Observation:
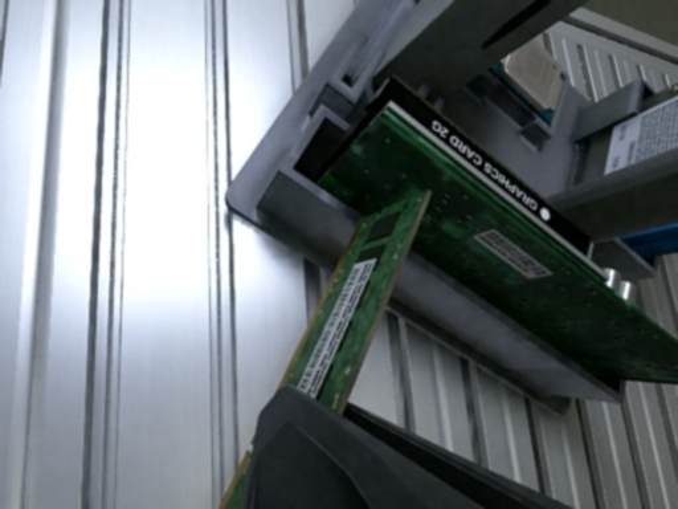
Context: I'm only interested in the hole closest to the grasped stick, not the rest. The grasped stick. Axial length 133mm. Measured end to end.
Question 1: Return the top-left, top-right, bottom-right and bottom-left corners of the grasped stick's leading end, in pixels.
[360, 219], [428, 189], [432, 192], [363, 221]

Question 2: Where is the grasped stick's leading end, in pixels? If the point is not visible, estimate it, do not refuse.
[391, 207]

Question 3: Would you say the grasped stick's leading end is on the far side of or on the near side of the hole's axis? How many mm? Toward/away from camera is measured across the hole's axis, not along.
far side, 4.5 mm

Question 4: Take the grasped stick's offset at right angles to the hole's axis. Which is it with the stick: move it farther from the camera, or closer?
Move it closer to the camera, 4.5 mm.

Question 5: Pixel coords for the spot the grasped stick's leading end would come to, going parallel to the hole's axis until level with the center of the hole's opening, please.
[478, 22]

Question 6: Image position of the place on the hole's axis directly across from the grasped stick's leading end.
[437, 216]

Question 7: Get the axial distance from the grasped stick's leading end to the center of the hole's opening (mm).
92.0 mm

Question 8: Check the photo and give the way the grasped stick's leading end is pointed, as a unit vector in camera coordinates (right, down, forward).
[0.41, -0.82, 0.41]

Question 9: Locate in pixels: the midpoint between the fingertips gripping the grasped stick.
[295, 402]

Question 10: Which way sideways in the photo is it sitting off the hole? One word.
left

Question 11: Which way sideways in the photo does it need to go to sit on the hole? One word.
right

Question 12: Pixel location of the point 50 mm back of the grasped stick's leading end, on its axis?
[318, 368]

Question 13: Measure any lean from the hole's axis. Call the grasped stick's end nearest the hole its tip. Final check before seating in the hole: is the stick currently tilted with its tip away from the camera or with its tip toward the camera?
It is tilted with its tip 2° away from the camera.

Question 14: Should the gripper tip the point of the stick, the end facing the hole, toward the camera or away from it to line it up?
Toward the camera
